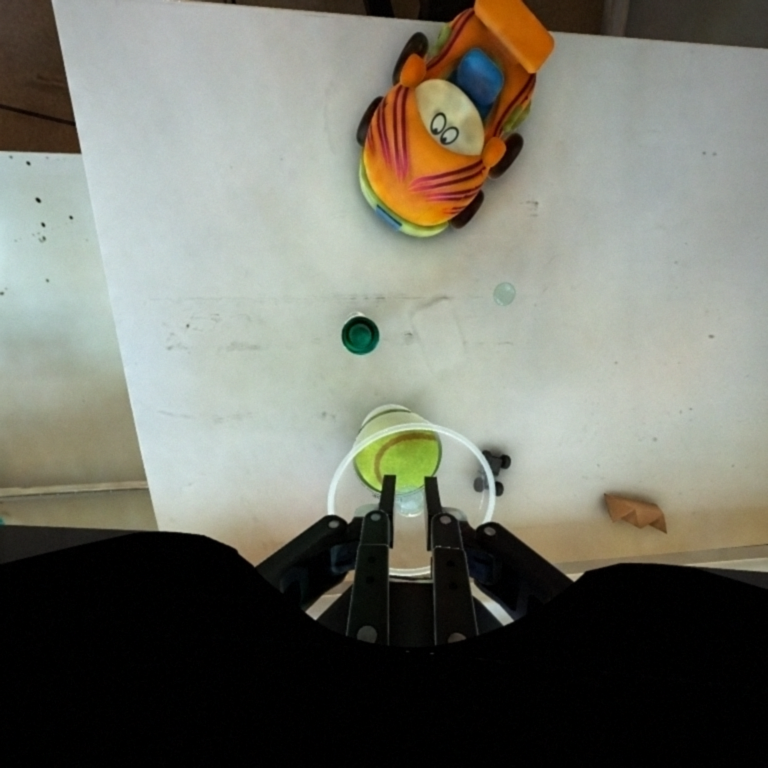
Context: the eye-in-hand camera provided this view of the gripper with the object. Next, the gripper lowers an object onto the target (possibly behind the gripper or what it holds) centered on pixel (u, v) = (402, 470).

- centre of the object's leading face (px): (409, 498)
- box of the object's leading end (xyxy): [392, 483, 425, 512]
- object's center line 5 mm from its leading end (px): (409, 503)
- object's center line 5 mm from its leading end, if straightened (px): (410, 502)
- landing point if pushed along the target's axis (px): (402, 475)
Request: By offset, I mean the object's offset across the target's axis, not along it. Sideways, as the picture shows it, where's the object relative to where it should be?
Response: Too far left
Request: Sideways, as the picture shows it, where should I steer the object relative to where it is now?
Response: Further right
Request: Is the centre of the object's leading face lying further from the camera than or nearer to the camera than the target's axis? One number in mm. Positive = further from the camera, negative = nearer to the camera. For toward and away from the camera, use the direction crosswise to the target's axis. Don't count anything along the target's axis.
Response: 3.3
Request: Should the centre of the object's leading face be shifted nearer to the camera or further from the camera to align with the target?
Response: nearer
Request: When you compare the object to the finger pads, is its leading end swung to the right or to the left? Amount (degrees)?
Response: 0°
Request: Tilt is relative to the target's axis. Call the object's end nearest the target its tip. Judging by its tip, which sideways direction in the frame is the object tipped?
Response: Right
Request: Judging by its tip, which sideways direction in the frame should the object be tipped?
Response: Left
